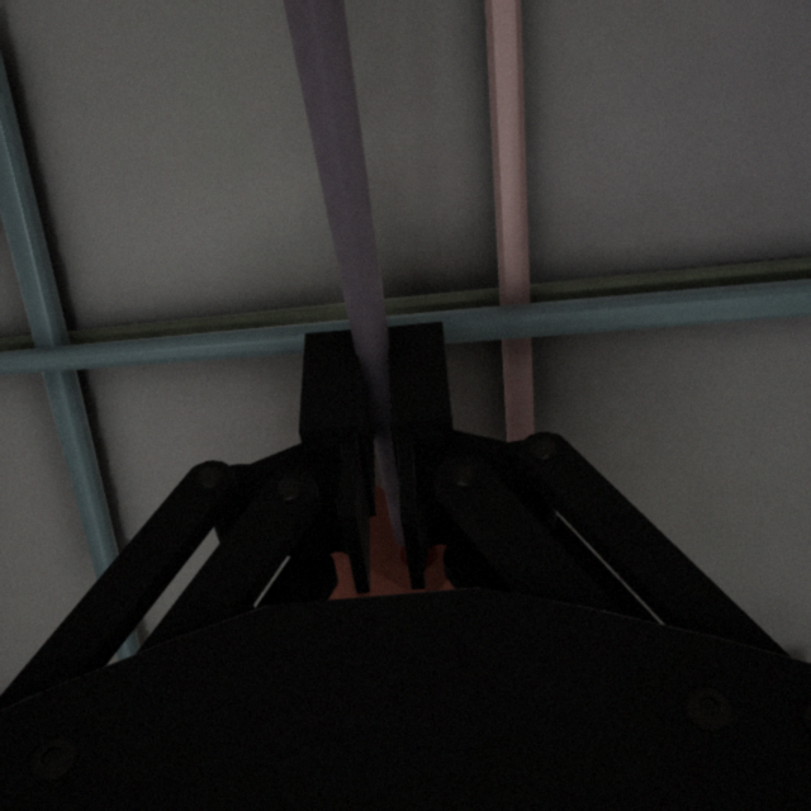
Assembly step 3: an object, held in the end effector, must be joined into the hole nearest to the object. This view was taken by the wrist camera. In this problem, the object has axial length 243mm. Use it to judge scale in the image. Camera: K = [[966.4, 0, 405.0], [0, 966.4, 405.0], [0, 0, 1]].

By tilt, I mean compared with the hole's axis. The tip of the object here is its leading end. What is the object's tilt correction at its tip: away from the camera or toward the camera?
The tip needs 4.0° away from the camera.

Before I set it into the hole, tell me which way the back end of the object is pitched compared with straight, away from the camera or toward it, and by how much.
Away from the camera by 4.0°

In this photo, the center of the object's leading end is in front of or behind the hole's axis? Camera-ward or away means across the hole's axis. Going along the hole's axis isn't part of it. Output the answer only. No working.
Behind

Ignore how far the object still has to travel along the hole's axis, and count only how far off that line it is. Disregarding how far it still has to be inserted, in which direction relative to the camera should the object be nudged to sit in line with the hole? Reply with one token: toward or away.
toward

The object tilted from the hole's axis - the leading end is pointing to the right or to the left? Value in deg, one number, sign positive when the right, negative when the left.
0.5

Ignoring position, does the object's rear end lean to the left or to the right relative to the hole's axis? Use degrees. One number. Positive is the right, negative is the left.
-0.5

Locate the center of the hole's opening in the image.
(418, 553)

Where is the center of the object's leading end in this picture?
(405, 541)

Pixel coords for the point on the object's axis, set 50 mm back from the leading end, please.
(372, 346)

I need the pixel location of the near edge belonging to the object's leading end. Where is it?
(406, 549)

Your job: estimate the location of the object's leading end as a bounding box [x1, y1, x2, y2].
[395, 532, 415, 549]

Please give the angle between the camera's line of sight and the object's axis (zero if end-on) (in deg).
32.3°

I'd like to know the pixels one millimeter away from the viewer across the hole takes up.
5.1

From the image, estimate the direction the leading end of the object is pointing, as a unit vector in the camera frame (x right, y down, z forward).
[0.09, 0.64, 0.76]

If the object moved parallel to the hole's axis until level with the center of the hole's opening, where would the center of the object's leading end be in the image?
(405, 545)

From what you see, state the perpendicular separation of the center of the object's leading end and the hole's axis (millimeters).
2.9 mm
